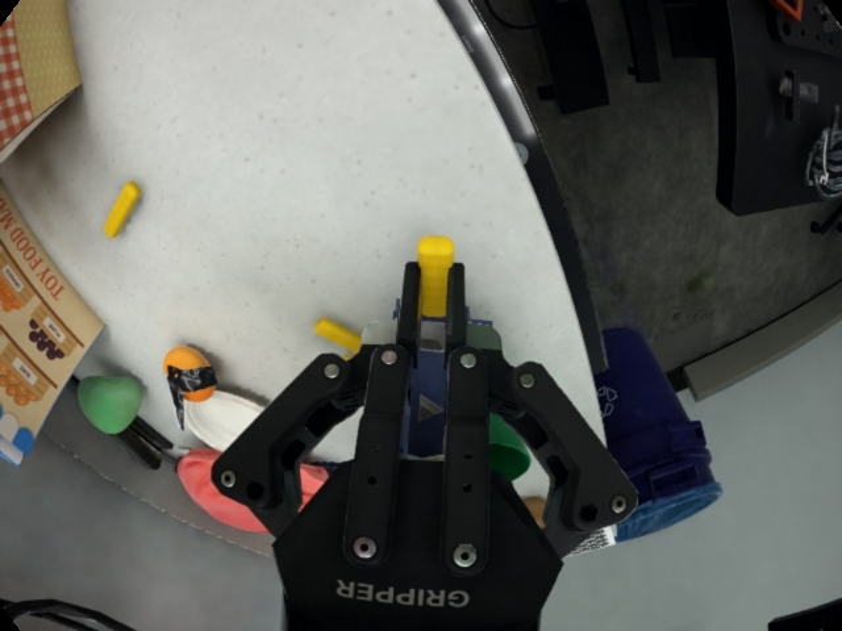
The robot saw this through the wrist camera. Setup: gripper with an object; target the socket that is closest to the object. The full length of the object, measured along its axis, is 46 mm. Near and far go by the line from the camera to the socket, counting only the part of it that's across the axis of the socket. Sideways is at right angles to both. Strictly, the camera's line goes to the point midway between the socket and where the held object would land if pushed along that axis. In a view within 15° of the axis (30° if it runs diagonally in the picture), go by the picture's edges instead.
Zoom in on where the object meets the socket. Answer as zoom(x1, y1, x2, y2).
zoom(350, 210, 530, 390)
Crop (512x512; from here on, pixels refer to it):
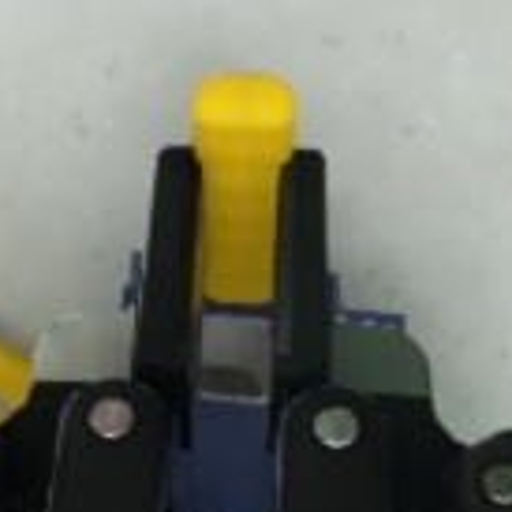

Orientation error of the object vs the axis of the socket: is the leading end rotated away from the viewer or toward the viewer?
Toward

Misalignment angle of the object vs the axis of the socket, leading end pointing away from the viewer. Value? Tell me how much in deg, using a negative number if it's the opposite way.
-10

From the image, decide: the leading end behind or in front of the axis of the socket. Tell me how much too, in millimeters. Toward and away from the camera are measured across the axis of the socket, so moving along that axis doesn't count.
Behind, 10.5 mm

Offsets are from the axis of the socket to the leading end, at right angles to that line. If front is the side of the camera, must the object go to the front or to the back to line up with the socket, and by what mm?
To the front, 10.5 mm.

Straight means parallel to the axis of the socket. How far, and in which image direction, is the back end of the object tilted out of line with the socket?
11° to the left

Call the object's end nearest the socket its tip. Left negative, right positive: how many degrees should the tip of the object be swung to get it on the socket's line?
-11°
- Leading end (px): (240, 286)
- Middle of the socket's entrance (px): (235, 358)
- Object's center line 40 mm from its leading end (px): (244, 116)
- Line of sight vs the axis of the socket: 18°
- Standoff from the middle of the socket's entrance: 3.7 mm
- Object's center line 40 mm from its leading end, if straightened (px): (281, 177)
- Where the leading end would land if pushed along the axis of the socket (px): (238, 294)
